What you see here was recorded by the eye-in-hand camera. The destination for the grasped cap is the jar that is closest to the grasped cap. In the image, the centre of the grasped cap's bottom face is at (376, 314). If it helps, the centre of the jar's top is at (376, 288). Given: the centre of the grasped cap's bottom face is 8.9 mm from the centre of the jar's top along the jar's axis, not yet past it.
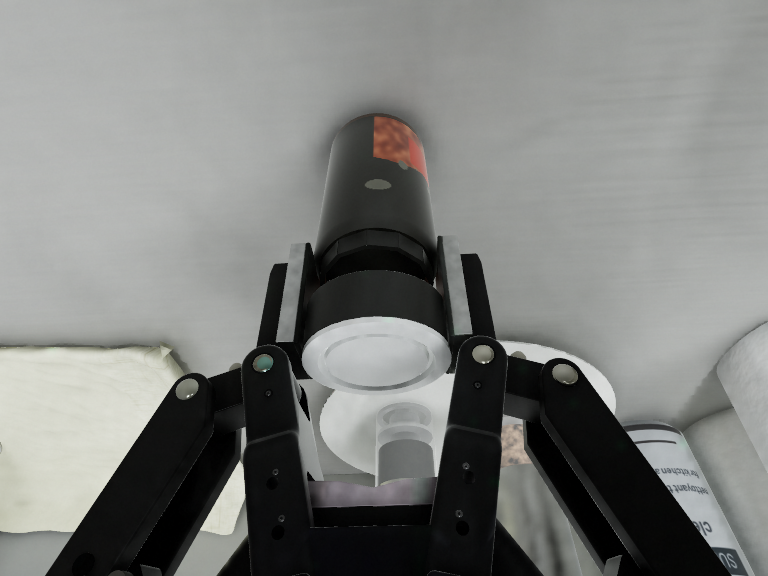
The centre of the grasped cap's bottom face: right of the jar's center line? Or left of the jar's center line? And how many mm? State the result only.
right, 0.1 mm
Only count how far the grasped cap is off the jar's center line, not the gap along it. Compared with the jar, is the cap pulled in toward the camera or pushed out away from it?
Pushed out
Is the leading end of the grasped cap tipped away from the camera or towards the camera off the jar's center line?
towards
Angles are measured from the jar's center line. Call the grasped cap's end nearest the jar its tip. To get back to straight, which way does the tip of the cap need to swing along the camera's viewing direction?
Away from the camera
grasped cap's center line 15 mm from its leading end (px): (376, 358)
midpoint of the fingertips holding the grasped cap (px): (376, 255)
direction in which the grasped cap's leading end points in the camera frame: [-0.02, -0.79, 0.62]
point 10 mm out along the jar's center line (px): (375, 313)
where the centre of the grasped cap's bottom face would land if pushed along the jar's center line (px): (376, 292)
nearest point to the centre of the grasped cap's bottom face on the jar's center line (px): (375, 310)
